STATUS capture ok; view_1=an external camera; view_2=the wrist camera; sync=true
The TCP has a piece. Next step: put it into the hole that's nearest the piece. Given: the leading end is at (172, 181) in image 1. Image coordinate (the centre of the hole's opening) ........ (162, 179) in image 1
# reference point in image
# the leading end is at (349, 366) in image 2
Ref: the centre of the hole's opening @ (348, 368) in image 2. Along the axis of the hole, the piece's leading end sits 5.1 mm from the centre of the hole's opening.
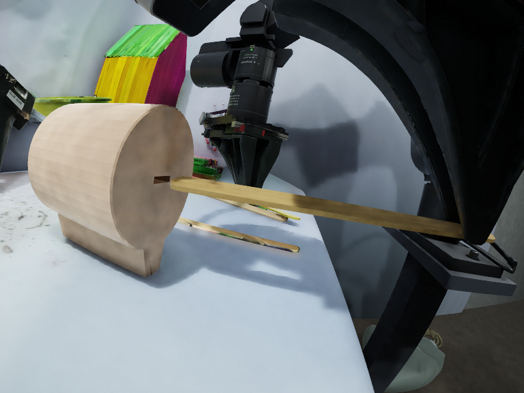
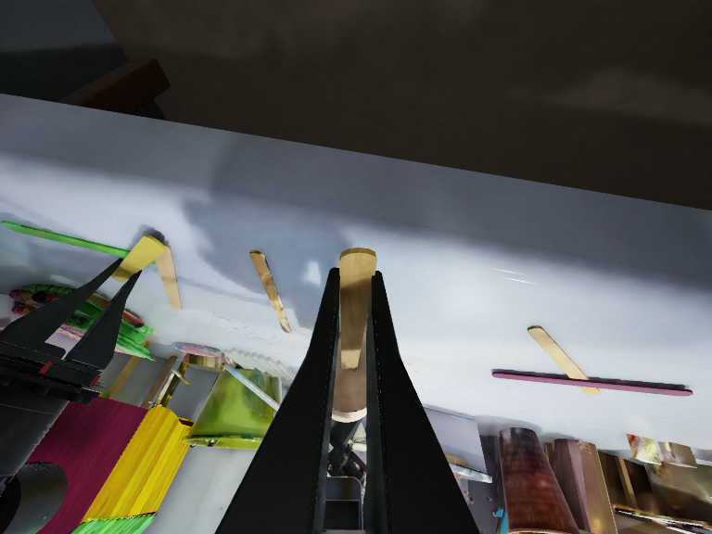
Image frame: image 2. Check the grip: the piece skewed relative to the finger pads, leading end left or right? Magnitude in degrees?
0°
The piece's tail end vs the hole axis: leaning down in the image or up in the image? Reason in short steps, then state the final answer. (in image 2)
Leading end at (349, 366)
50 mm back along its center line: (351, 345)
If it were straight, that would be at (352, 341)
The difference has a component of 4.0 px down in the image
At about 1.79 px/mm, that's 4.0 / 1.79 = 2.2 mm
Its tail end leans asin(2.2 / 50) = 3° that way, so its leading end points up in the image
Answer: down
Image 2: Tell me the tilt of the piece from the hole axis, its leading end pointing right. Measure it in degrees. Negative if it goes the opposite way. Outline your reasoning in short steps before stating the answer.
Leading end at (349, 366)
50 mm back along its center line: (351, 345)
If it were straight, that would be at (352, 341)
The difference has a component of 1.0 px left
At about 1.82 px/mm, that's 1.0 / 1.82 = 0.5 mm
Its tail end leans asin(0.5 / 50) = 1° that way, so its leading end points right
Answer: 1
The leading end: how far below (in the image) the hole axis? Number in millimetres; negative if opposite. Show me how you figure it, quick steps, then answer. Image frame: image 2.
Leading end at (349, 366), hole at (348, 368)
Gap along the axis ≈ 5.1 mm
Pushed straight in, it lands at (349, 368)
Its miss has a component of 0.5 px down in the image
Scale that way ≈ 1.44 px/mm
Offset = 0.5 / 1.44 = 0.3 mm
Answer: 0.3
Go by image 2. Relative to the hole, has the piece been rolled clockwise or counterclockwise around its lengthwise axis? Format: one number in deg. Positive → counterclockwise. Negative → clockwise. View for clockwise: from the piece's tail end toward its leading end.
15
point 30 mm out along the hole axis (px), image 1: (235, 196)
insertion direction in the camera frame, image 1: [-0.97, -0.21, 0.11]
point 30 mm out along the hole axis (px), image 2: (350, 355)
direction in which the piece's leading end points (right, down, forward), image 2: [-0.04, 0.53, 0.84]
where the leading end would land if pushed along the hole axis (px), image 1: (161, 178)
